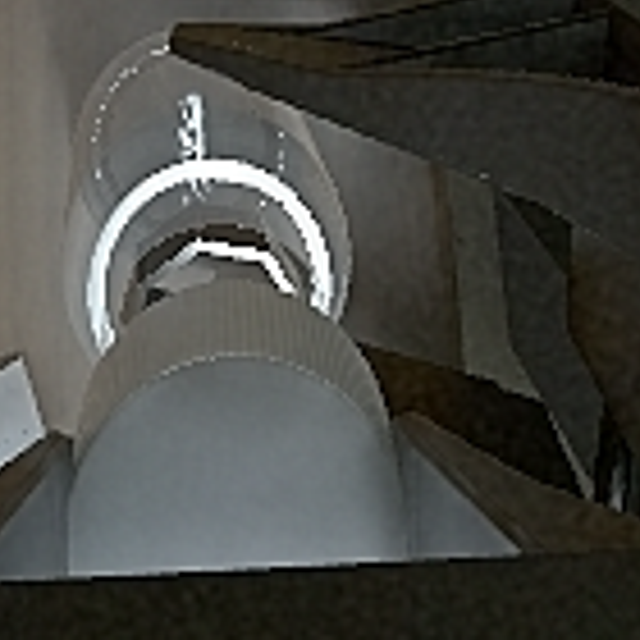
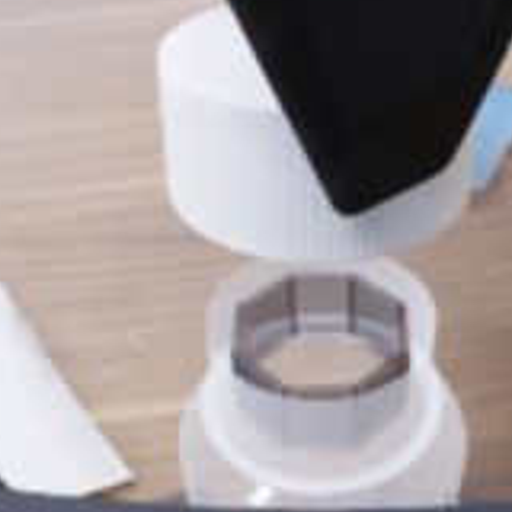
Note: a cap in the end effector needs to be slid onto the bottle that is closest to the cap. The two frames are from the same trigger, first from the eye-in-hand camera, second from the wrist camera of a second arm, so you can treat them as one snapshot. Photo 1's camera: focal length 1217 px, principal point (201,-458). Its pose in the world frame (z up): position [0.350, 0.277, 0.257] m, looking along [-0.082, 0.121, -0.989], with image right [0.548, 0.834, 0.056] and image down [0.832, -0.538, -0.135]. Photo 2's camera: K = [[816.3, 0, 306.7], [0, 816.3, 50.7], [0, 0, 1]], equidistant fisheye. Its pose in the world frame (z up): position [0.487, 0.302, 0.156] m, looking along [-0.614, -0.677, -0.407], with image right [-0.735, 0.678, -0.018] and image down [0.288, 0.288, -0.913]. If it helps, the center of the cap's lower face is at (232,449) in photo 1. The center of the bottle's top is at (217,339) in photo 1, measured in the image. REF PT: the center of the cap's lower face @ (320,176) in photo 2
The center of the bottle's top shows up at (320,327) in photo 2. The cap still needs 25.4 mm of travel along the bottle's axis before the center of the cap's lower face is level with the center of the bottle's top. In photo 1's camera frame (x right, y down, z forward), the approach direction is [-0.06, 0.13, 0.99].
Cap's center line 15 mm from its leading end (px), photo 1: (237,532)
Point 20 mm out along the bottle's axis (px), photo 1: (228,423)
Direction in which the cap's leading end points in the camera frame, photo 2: [0.01, 0.93, 0.36]
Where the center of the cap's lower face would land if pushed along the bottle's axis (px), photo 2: (321,327)
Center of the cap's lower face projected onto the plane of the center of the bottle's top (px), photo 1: (217,338)
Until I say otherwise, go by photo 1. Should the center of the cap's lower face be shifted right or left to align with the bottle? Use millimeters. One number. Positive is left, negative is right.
0.1
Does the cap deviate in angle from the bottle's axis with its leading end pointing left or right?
Right
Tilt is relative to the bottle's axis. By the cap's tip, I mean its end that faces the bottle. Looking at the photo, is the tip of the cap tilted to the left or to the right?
To the right.
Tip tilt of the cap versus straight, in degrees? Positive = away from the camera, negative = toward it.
+1.5°
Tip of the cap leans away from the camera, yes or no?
Yes
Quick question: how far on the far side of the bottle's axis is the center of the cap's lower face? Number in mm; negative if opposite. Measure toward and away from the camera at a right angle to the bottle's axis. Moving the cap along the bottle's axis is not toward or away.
-0.1
